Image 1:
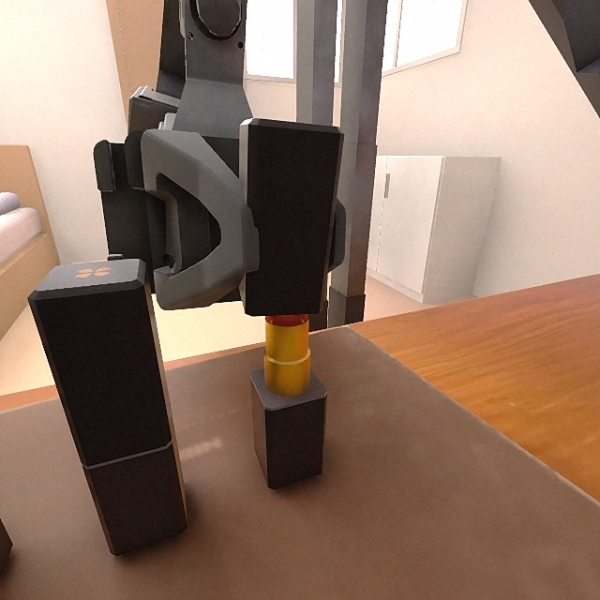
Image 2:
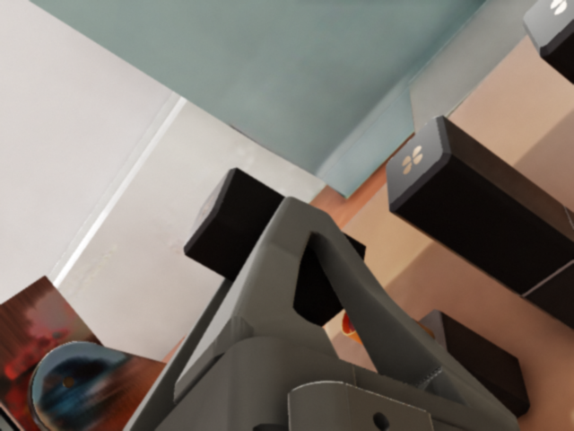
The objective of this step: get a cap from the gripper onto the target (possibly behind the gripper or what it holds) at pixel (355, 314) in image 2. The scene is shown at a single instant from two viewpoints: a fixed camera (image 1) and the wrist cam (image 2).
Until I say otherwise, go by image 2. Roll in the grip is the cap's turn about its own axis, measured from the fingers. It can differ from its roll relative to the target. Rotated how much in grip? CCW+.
-7°
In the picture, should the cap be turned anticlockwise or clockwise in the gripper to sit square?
anticlockwise
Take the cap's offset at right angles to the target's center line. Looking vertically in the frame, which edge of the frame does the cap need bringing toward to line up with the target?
The bottom edge
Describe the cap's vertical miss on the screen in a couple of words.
Too far up
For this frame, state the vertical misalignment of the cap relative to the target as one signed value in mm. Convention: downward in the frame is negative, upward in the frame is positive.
+5 mm
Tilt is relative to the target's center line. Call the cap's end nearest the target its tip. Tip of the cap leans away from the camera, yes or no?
No
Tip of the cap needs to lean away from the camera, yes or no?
Yes
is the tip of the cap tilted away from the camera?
no
